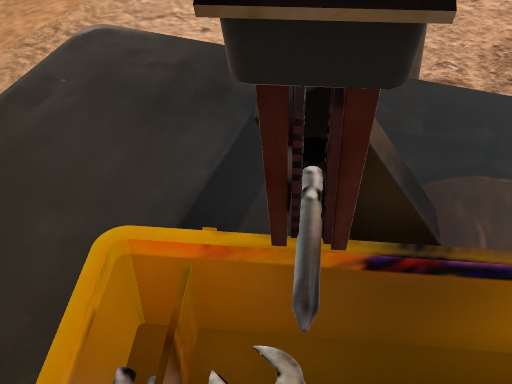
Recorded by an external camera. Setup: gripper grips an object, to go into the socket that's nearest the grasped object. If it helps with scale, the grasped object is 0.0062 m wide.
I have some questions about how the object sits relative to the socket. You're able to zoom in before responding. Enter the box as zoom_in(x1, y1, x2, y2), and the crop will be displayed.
zoom_in(230, 110, 410, 290)
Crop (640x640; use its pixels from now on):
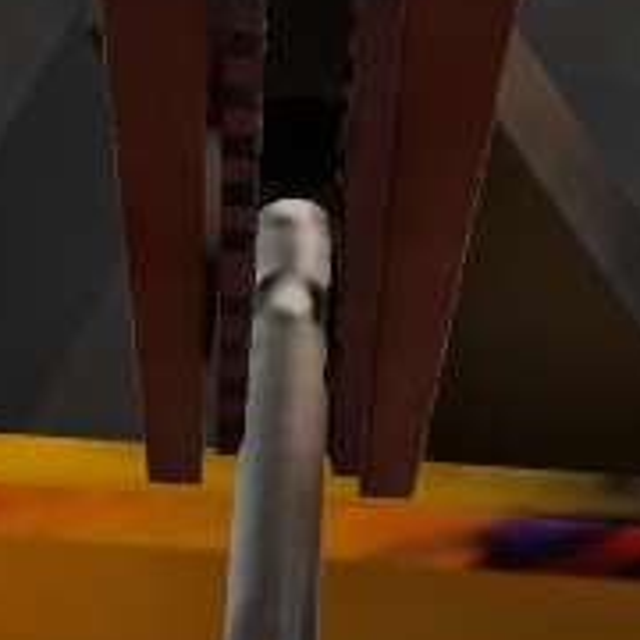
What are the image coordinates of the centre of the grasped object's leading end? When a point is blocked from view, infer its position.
(293, 225)
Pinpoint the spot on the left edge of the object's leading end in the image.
(254, 223)
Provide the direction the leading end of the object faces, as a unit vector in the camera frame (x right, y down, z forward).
[0.10, -0.68, 0.72]
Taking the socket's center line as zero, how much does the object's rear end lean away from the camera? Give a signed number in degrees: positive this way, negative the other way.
0
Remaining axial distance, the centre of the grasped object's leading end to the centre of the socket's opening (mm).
5.2 mm
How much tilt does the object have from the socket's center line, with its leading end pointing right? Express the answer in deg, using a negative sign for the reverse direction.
0
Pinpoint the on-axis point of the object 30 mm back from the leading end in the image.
(278, 506)
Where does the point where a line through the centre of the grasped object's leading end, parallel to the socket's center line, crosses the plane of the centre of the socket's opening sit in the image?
(295, 184)
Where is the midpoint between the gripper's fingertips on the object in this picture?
(285, 375)
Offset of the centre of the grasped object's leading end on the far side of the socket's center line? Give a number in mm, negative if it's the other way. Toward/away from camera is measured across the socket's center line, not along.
+4.2
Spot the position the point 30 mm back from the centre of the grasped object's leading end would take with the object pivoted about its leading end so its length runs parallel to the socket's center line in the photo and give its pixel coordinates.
(280, 505)
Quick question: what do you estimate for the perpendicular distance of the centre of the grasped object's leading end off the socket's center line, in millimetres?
4.2 mm
